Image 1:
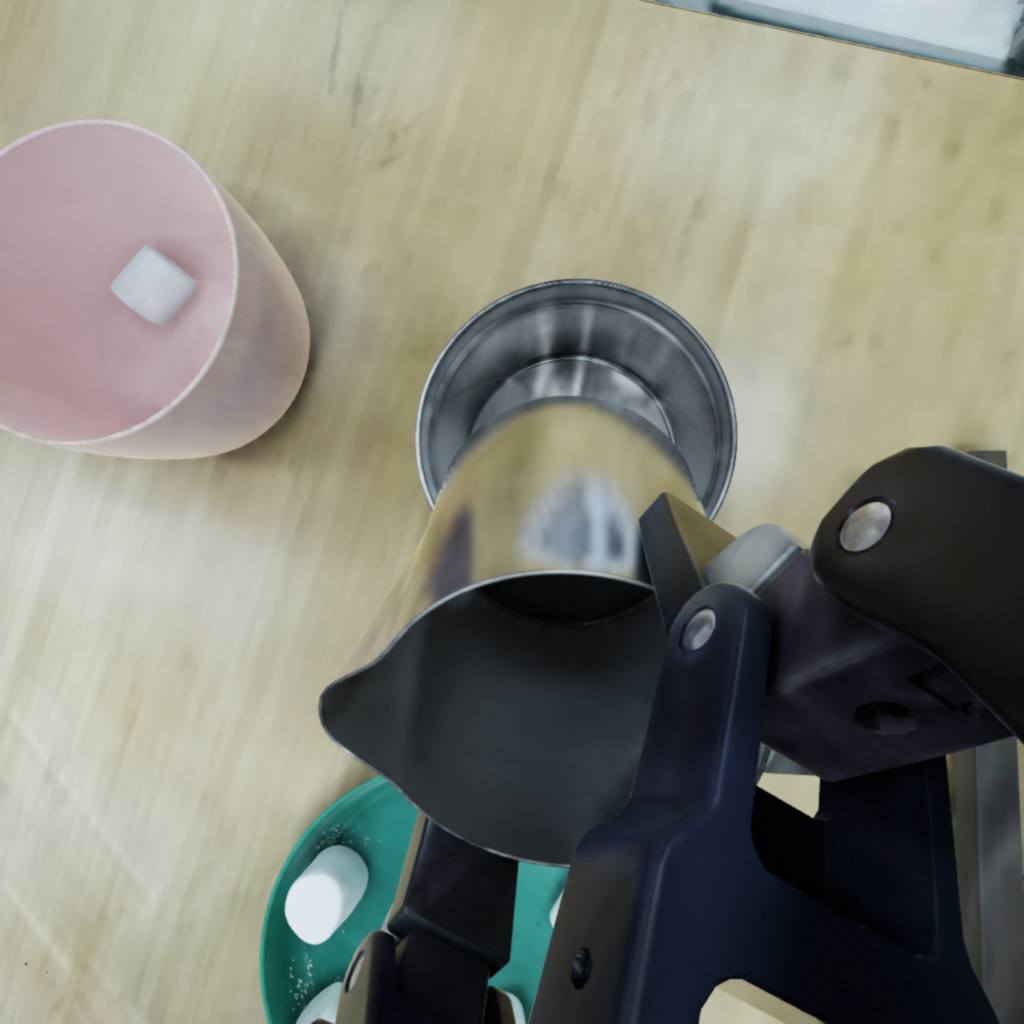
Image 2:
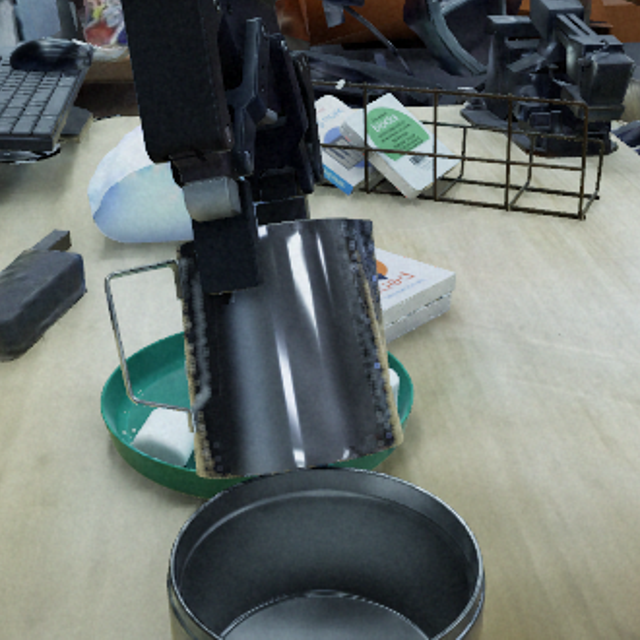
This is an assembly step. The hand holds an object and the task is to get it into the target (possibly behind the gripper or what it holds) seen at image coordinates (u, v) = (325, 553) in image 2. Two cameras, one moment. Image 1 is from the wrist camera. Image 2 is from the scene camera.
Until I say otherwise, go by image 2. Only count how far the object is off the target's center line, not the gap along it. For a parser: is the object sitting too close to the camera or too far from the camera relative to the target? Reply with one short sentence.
It is too far from the camera.
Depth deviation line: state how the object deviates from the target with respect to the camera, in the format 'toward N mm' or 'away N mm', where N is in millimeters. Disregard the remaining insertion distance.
away 29.9 mm
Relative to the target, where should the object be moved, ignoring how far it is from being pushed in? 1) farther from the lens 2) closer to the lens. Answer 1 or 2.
2
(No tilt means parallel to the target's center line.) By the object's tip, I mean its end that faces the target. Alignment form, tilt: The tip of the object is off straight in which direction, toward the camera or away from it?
The tip is off straight by 26.6° toward the camera.
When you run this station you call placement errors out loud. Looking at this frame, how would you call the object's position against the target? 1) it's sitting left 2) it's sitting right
1
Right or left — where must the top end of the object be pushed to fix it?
It must be pushed to the right.
